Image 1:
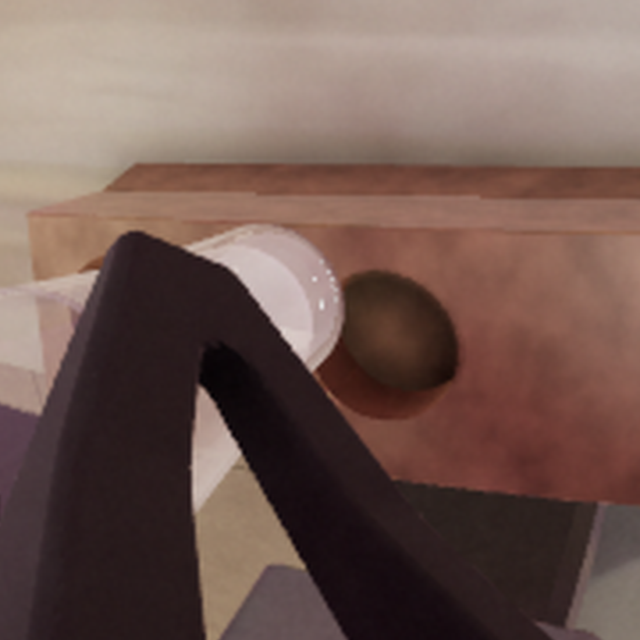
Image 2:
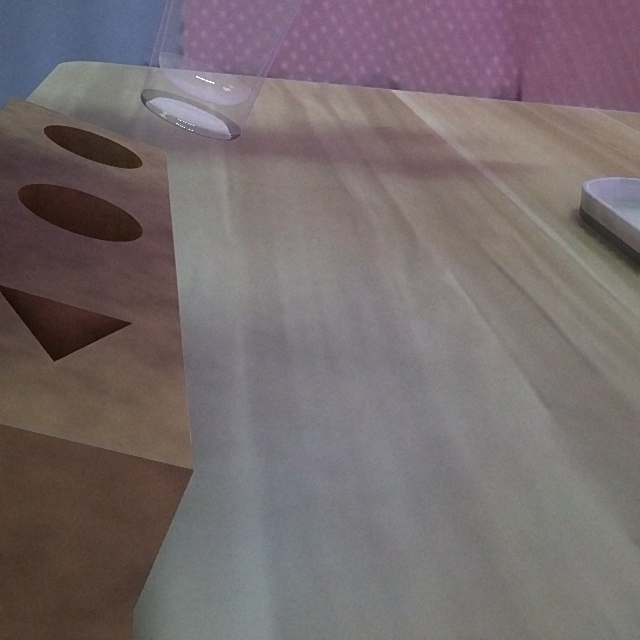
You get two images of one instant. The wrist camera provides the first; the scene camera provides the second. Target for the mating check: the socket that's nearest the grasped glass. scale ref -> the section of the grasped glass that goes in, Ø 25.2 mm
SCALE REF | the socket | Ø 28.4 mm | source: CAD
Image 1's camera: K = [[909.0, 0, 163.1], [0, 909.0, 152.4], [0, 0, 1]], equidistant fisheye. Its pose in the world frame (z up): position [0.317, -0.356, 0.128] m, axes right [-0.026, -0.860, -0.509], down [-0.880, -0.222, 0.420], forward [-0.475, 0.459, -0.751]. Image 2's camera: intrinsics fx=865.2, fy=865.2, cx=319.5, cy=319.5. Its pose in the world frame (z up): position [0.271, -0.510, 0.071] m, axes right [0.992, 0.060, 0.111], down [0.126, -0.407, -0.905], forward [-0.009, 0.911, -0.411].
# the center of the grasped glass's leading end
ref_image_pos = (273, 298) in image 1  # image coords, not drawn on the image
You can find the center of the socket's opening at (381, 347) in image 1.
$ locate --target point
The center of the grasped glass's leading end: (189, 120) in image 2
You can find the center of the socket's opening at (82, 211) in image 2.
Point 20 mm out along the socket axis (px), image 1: (338, 388)
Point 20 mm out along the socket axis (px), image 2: (109, 129)
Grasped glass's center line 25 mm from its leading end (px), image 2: (227, 14)
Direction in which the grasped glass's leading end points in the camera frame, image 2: [-0.39, 0.84, 0.37]
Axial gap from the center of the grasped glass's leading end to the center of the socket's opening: 26.7 mm
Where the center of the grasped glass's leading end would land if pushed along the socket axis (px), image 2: (151, 223)
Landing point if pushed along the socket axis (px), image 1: (339, 256)
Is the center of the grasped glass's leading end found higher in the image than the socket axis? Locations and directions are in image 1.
Yes
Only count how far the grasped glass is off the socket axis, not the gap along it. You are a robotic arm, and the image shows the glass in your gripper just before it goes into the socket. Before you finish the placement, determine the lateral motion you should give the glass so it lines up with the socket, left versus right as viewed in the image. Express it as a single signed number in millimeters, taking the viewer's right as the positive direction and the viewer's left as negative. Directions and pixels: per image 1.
+8.9 mm
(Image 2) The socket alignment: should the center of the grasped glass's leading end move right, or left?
Left
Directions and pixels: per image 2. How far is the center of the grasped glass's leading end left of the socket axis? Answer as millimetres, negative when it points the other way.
-15.7
